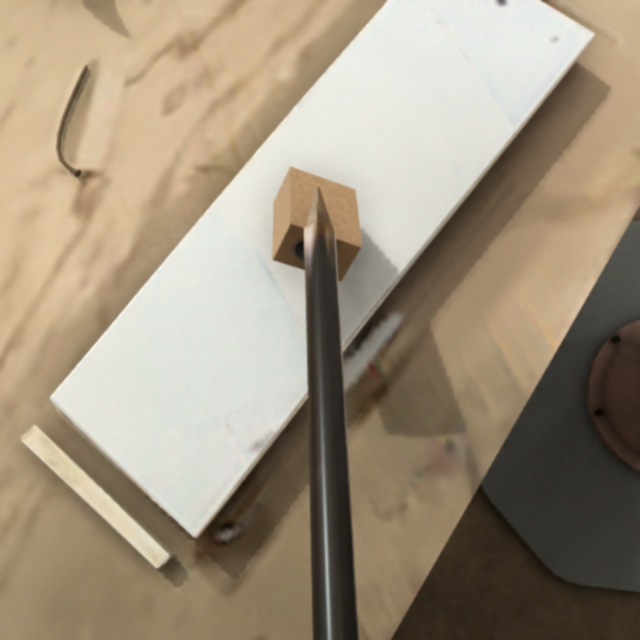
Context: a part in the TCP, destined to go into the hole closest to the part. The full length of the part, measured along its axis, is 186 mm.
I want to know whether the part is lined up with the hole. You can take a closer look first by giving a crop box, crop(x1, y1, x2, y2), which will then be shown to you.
crop(190, 40, 460, 310)
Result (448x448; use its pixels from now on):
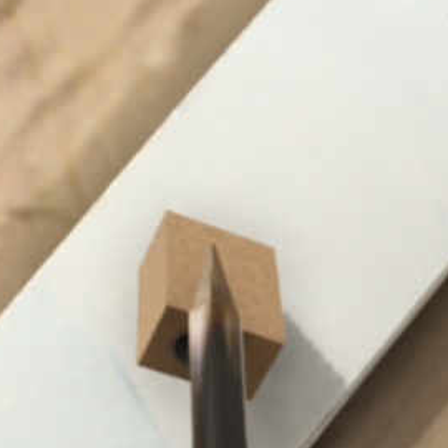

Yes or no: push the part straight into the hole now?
No. Tilt the part's back end 11° toward the viewer, pivoting on its leading end. Move the part 3.3 mm to the left and 19.7 mm away from the viewer. Then slide it straight in.

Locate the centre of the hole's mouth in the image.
(196, 348)

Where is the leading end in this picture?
(212, 244)

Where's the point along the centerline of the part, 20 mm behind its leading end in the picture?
(216, 345)

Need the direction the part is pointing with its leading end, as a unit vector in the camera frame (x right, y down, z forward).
[-0.03, -0.81, 0.59]

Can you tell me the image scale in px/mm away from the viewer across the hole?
4.9

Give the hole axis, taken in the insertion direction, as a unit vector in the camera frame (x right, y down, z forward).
[-0.03, -0.68, 0.73]

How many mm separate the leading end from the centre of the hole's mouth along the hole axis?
0.3 mm

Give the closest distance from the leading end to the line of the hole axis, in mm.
20.0

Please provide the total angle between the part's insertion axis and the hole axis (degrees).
11
